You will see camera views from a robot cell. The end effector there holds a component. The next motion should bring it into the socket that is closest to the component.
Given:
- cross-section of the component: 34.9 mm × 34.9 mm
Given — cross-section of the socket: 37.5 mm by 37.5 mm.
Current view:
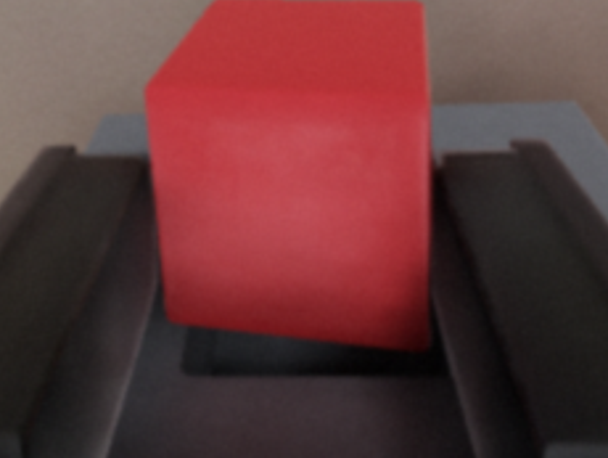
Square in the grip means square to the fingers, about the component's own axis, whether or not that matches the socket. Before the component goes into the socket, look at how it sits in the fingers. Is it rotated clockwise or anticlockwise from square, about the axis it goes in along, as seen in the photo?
It's rotated clockwise from square.

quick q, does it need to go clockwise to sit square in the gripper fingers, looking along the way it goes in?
no

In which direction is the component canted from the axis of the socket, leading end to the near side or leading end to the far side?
Near side

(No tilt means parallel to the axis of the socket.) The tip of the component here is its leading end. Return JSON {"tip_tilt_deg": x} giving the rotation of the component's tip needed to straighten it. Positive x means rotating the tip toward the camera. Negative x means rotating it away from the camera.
{"tip_tilt_deg": -2}

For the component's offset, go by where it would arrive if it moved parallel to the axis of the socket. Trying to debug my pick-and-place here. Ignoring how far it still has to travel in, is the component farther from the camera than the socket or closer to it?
Farther

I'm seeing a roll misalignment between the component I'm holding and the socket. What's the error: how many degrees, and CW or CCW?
8° CW

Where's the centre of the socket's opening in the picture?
[323, 267]

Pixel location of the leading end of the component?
[310, 252]

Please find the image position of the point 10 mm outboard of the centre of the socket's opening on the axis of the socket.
[320, 208]

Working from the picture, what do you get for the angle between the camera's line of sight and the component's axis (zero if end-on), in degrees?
53 deg

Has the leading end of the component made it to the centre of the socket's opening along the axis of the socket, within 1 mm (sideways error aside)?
Yes

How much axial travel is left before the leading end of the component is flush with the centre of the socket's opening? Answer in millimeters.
0.8 mm

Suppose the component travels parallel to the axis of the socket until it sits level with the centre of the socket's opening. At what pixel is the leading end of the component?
[310, 257]

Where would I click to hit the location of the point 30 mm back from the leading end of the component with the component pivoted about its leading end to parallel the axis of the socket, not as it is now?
[299, 71]
